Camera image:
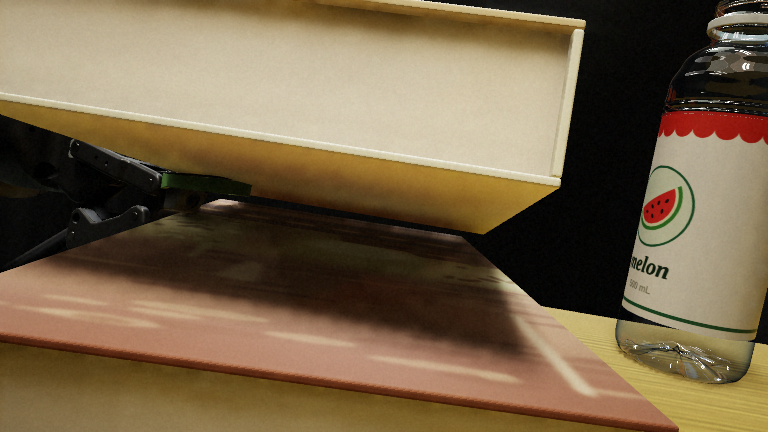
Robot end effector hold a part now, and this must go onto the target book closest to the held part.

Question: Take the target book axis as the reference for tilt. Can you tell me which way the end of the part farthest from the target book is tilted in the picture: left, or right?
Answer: Right
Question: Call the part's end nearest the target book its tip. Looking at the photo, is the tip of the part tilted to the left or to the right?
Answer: To the left.
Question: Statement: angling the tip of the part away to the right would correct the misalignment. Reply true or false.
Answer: true
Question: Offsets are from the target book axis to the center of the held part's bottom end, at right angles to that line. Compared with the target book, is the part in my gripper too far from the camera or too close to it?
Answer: It's too far from the camera.
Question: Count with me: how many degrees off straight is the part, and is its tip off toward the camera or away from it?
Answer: 10 degrees, toward the camera.
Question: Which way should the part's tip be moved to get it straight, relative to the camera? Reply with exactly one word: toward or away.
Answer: away
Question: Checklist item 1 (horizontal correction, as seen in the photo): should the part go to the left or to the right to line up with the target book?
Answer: Right
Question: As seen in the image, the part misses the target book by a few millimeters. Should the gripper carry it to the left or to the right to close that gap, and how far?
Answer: To the right, 8.0 mm
